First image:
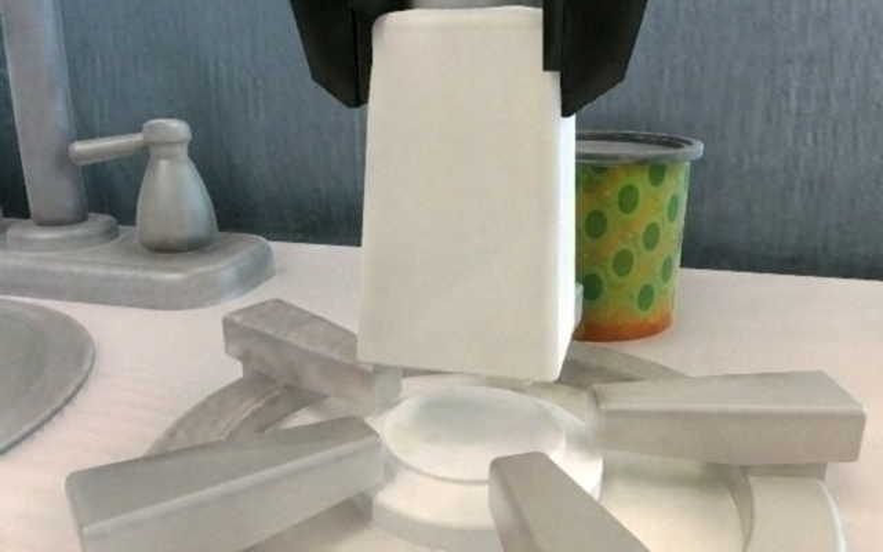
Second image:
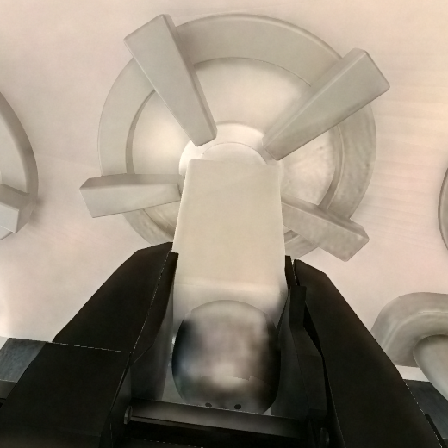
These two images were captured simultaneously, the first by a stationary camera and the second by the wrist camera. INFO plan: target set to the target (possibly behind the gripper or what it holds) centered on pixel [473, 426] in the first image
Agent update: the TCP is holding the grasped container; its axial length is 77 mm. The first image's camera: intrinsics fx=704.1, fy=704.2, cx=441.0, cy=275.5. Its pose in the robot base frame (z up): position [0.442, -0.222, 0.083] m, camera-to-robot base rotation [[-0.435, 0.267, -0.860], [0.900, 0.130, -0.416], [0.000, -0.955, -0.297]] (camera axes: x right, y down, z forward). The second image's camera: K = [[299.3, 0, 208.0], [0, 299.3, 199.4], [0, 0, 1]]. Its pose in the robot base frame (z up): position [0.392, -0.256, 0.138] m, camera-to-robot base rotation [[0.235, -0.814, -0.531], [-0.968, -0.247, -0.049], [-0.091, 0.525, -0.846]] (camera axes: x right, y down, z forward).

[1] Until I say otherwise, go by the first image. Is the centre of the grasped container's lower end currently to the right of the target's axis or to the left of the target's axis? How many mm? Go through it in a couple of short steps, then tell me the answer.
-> Leading end at [473, 341], target at [473, 426]
Gap along the axis ≈ 18.2 mm
Pushed straight on, it lands at [472, 427]
Its miss has a component of 0.6 px to the left
Scale that way ≈ 5.1 px/mm
Offset = 0.6 / 5.1 = 0.1 mm
So: 0.1 mm left

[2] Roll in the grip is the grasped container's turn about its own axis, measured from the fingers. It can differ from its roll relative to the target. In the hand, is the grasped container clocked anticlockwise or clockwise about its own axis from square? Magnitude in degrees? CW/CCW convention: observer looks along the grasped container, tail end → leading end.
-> 1° anticlockwise

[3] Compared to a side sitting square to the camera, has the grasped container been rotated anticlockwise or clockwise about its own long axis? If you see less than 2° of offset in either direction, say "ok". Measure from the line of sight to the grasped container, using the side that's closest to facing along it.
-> clockwise

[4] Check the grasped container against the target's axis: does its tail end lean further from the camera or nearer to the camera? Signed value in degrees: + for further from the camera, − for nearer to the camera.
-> 4

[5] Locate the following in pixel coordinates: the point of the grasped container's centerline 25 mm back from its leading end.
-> [476, 209]

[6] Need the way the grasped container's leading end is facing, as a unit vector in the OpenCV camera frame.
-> [-0.01, 0.97, 0.24]

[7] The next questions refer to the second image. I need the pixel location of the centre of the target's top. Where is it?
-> [230, 179]

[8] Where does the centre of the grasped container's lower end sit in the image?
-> [229, 198]

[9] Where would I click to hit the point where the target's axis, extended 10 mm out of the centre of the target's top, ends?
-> [229, 190]

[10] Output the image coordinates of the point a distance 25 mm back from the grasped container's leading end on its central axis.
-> [227, 240]

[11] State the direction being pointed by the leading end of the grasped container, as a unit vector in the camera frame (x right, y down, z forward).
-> [0.09, -0.58, 0.81]

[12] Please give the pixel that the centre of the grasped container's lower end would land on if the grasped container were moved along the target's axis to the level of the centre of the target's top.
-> [230, 178]
